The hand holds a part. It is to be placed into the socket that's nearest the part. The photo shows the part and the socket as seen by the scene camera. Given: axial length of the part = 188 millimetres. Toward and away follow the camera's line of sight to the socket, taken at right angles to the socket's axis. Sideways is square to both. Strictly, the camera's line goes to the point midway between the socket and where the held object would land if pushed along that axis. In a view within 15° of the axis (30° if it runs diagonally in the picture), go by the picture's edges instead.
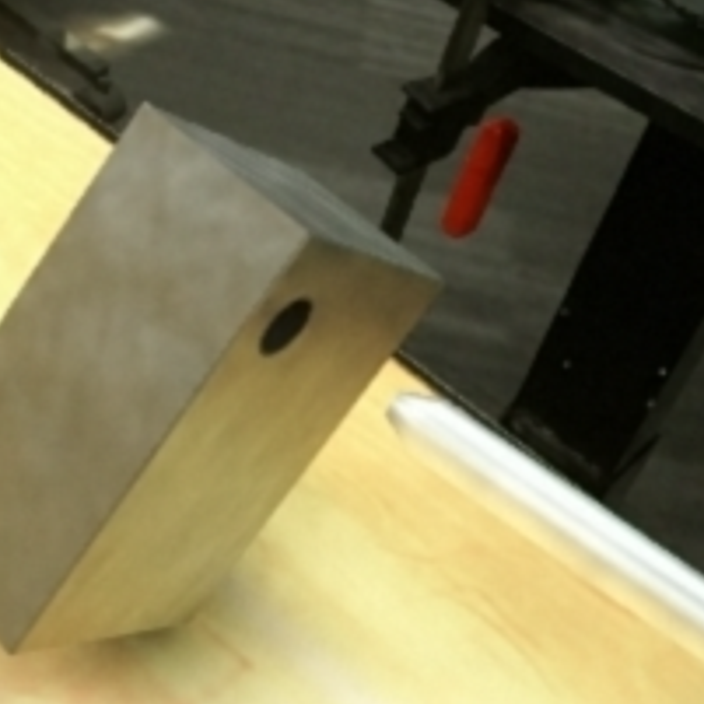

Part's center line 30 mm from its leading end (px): (664, 593)
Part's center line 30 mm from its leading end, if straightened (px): (646, 615)
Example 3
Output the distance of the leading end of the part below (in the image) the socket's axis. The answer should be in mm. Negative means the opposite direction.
-1
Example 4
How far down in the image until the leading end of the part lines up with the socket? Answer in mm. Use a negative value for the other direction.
1
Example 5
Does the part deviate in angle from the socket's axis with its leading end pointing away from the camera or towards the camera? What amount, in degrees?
Towards, 10°
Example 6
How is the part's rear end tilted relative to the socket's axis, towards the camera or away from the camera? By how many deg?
Away, 10°
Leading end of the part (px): (393, 402)
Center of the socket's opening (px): (286, 326)
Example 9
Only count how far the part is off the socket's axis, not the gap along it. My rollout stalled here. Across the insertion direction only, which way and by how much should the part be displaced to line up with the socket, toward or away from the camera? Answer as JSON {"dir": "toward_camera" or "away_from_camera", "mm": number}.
{"dir": "away_from_camera", "mm": 3}
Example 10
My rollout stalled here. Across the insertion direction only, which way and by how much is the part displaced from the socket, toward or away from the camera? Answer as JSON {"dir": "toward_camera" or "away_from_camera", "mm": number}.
{"dir": "toward_camera", "mm": 3}
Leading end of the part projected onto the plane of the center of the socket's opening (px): (284, 310)
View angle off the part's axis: 82°
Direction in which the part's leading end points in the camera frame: [-0.75, -0.55, 0.36]
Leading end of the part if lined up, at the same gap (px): (393, 416)
